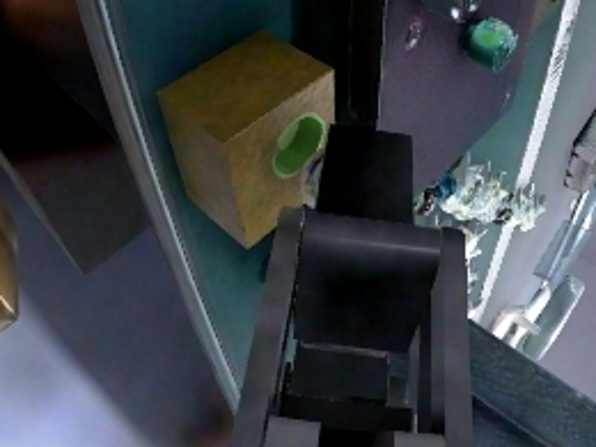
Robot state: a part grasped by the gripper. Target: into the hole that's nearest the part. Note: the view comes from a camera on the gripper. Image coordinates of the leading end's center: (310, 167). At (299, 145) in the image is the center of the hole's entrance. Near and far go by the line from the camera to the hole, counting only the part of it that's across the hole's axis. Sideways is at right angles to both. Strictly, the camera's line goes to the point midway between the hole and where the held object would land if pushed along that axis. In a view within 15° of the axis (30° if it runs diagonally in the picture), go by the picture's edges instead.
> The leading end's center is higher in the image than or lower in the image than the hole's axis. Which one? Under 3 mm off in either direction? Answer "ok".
lower
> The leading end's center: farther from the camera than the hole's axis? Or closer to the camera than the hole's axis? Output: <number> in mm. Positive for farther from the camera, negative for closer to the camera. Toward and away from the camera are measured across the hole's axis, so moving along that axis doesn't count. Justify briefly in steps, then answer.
Leading end at (310, 167), hole at (299, 145)
Gap along the axis ≈ 10.2 mm
Pushed straight in, it lands at (287, 151)
Its miss has a component of 6.9 px closer to the camera
Scale that way ≈ 1.74 px/mm
Offset = 6.9 / 1.74 = 4.0 mm
Final answer: -4.0
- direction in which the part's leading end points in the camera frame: [-0.78, -0.45, 0.44]
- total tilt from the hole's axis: 4°
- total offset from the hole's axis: 5.4 mm
